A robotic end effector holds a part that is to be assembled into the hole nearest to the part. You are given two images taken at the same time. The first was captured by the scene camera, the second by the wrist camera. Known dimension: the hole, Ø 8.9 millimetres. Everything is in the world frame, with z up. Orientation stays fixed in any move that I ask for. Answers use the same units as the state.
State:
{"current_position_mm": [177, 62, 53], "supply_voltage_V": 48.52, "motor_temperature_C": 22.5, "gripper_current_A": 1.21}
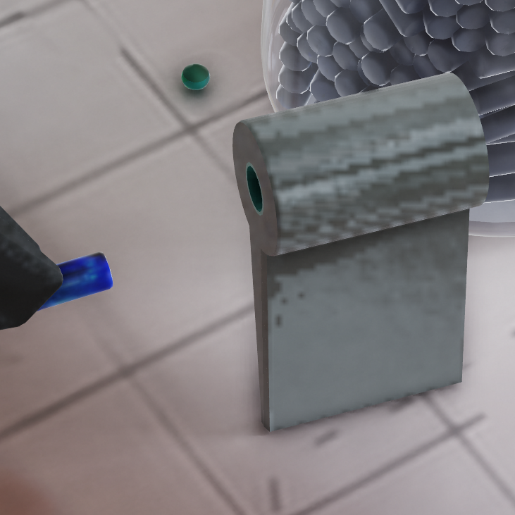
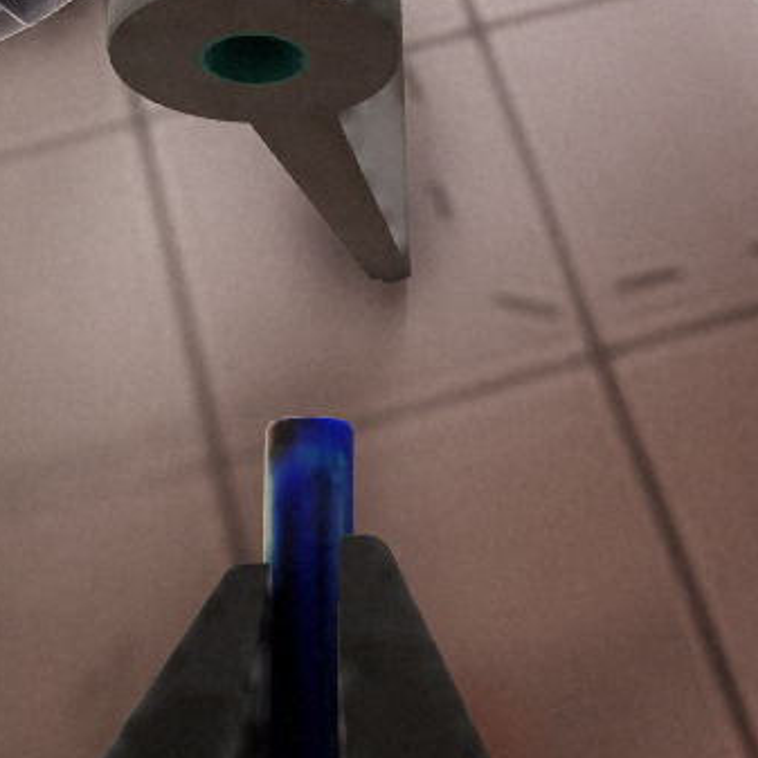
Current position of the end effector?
[177, 62, 53]
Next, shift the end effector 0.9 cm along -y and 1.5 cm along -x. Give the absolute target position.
[162, 53, 53]
